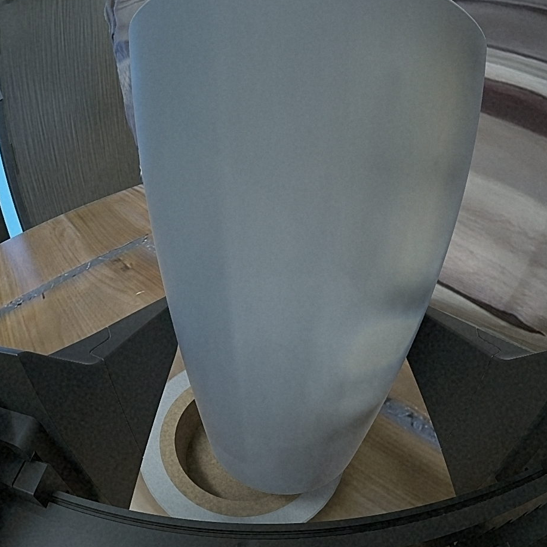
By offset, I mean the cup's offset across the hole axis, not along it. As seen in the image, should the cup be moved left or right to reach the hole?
Left
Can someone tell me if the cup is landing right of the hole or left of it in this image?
It's landing right of it.
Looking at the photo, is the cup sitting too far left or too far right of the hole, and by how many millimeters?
Too far right, 21.7 mm
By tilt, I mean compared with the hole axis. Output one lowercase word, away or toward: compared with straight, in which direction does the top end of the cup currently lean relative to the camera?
away
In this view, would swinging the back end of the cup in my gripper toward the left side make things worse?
Yes
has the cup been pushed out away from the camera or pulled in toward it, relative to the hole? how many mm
pulled in toward the camera, 6.4 mm
